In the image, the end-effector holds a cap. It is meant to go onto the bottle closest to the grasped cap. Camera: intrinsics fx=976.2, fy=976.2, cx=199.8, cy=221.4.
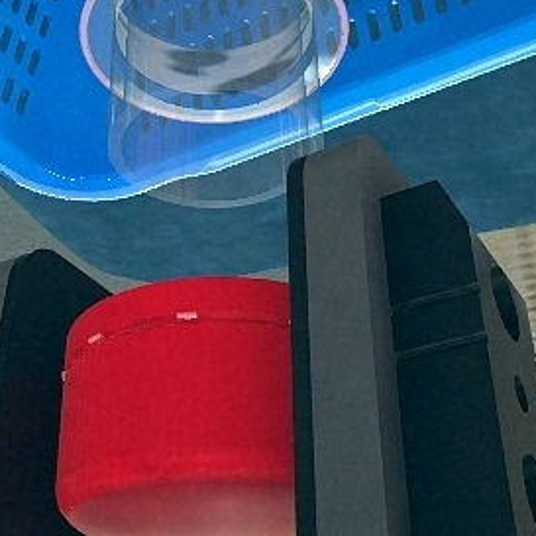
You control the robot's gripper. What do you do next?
Move the cap 2.7 mm away from the camera. Then slide it straight on.

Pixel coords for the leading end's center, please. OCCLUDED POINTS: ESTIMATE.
[223, 351]

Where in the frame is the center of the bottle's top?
[215, 150]

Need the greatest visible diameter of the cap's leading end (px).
313

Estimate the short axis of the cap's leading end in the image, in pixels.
133

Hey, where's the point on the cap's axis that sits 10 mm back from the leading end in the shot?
[222, 450]

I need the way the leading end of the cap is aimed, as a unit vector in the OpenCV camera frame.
[0.02, -0.85, 0.53]

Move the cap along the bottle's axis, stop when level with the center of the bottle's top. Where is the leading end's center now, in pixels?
[219, 135]

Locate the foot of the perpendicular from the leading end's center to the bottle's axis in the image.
[218, 362]
